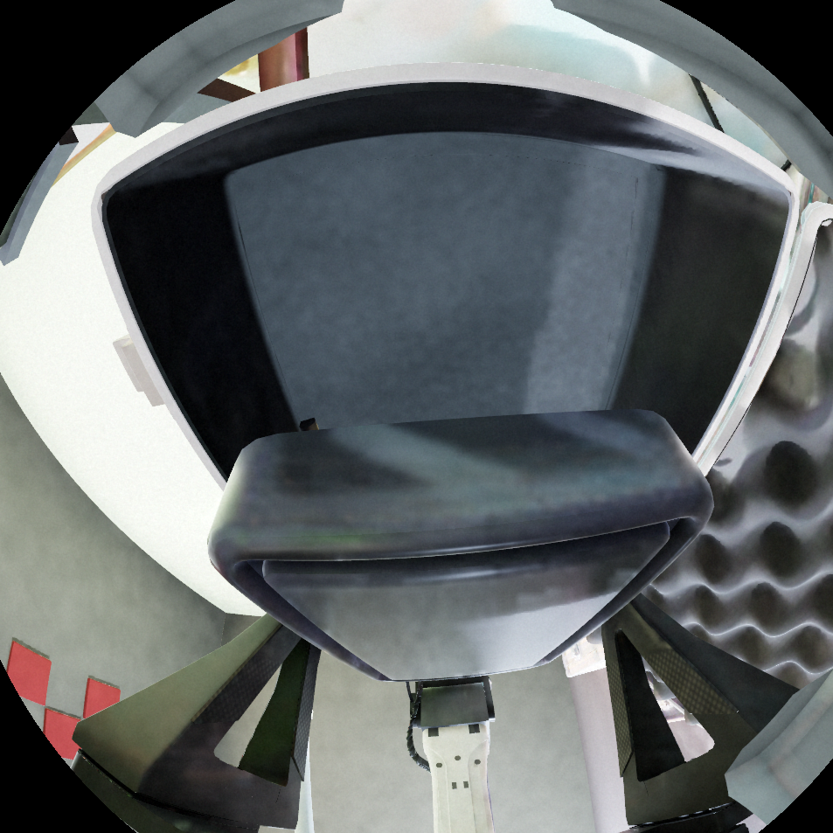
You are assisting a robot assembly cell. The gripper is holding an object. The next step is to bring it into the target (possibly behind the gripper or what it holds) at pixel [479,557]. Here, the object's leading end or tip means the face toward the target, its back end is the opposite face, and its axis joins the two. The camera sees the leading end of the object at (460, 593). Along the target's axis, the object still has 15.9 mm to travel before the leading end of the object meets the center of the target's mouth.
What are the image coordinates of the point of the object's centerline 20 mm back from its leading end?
(467, 653)

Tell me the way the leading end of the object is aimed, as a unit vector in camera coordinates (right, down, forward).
[-0.09, -0.70, 0.71]

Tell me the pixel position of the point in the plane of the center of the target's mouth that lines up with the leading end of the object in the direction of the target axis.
(455, 551)

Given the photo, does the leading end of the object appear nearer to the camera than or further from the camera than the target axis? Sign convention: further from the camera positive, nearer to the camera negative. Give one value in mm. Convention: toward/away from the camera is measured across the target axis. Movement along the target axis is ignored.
-8.1

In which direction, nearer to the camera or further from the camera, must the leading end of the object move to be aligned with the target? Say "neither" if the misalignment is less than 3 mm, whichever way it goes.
Further

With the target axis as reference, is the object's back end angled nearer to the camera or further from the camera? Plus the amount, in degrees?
Nearer, 0.6 deg

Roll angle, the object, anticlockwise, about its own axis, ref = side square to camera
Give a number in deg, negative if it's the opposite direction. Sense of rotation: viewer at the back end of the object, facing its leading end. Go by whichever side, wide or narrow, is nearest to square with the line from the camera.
-3.0

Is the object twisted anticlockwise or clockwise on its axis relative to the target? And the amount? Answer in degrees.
Clockwise, 0.6 deg
